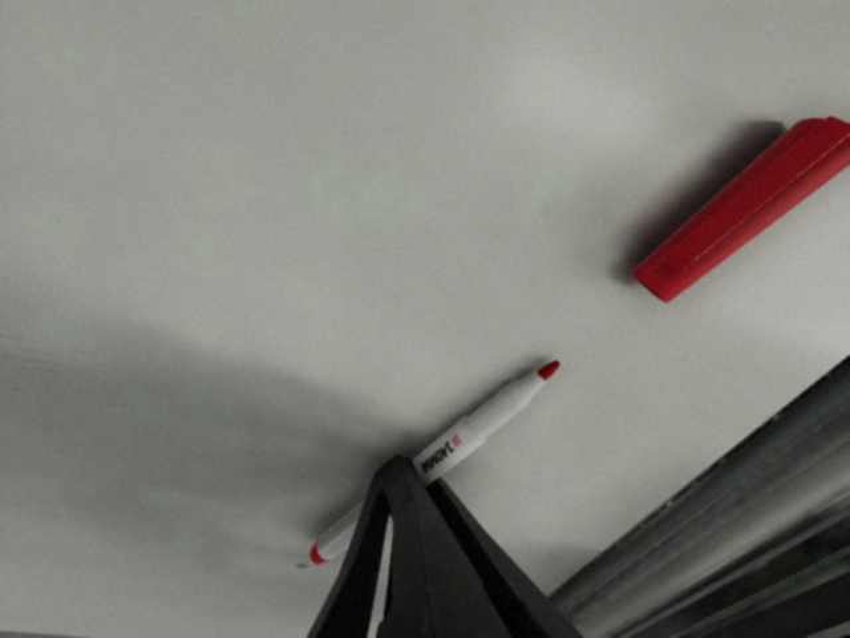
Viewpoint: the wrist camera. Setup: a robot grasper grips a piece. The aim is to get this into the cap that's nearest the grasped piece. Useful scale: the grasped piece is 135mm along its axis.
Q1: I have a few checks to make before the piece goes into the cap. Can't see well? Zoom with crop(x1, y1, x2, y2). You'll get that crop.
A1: crop(450, 180, 700, 430)
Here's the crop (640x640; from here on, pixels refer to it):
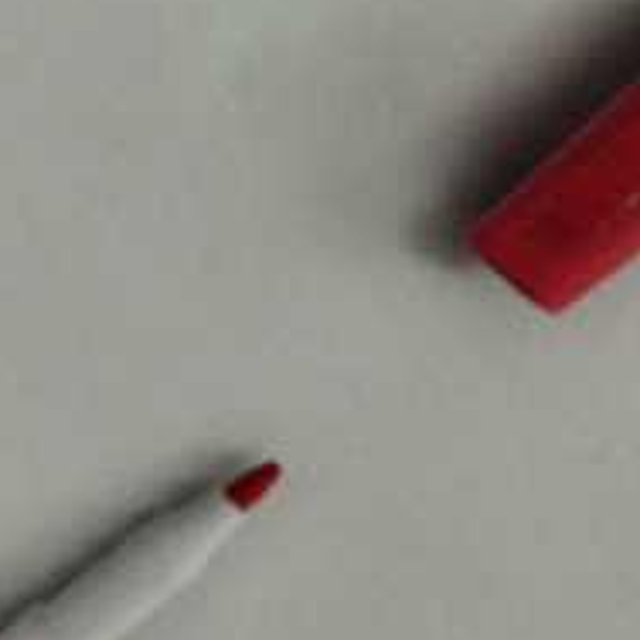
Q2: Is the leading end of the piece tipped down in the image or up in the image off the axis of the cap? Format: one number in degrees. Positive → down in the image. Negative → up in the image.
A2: 1
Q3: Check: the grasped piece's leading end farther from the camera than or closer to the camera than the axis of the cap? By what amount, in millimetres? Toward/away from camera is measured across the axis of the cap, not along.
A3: Can't tell exactly from this view: somewhere between 1.0 mm farther and 24.0 mm farther. I'd look again from closer, or from another side.
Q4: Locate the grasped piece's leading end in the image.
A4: (279, 464)
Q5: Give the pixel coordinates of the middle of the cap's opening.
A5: (506, 277)
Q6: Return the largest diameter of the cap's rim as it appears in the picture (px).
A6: 106
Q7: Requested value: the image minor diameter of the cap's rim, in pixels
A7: 6
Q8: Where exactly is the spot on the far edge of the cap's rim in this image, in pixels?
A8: (504, 279)
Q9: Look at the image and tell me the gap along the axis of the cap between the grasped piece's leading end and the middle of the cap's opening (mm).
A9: 29.2
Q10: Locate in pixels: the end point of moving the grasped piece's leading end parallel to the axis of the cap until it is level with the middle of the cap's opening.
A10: (504, 278)
